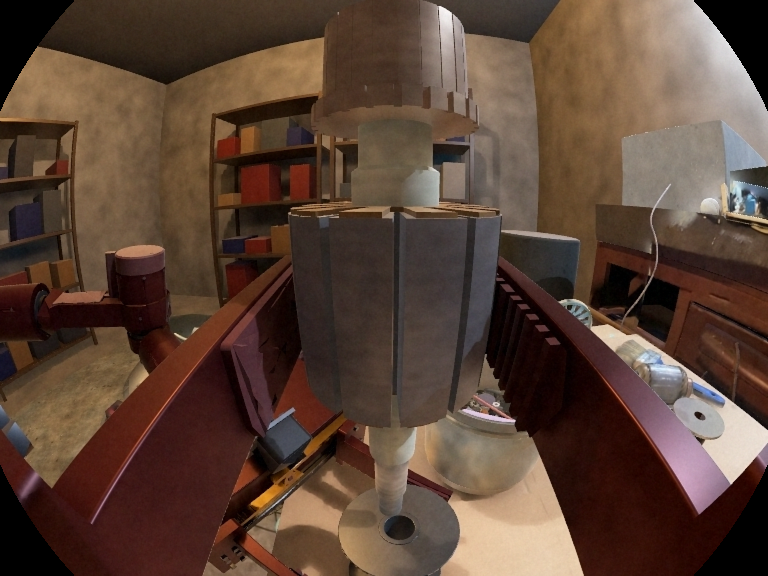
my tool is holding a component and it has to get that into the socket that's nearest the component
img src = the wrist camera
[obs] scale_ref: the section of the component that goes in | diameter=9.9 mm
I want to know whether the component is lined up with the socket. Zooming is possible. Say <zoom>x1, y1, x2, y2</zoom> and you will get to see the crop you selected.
<zoom>360, 456, 480, 576</zoom>
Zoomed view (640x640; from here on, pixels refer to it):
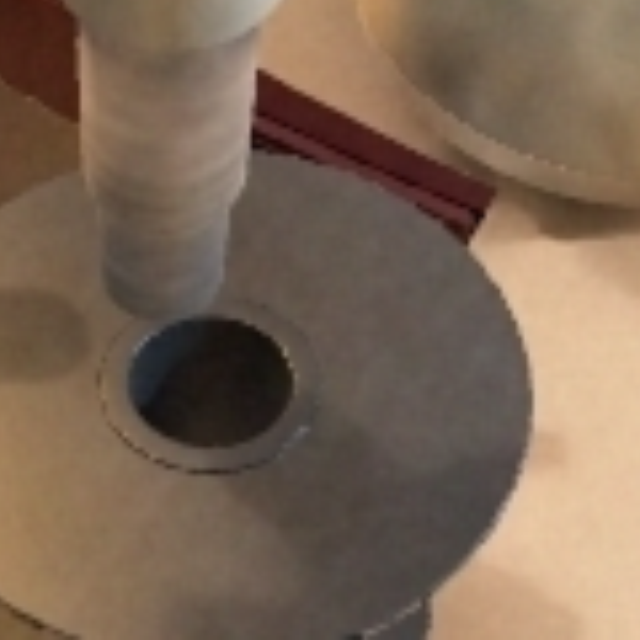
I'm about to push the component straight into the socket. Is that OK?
Not yet. Swing the component's rear end 3.8° further from the camera, pivoting on its bottom. Shift the component 4.6 mm to the right and 4.7 mm nearer to the camera. Then push it straight in.
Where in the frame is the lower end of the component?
(162, 276)
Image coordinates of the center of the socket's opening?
(210, 380)
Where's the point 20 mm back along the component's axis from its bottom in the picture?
(165, 159)
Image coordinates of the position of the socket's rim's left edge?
(129, 376)
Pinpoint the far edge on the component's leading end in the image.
(165, 228)
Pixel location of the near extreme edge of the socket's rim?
(206, 446)
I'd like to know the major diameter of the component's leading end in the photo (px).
122
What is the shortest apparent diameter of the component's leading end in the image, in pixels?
98
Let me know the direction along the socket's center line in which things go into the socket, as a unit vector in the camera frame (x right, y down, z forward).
[0.00, 0.96, 0.27]
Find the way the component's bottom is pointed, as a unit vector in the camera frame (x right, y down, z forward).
[0.00, 0.94, 0.33]
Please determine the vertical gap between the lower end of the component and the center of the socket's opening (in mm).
10.8
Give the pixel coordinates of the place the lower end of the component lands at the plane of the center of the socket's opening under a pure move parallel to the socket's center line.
(159, 335)
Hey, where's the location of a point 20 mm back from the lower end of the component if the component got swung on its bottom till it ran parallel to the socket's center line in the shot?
(167, 145)
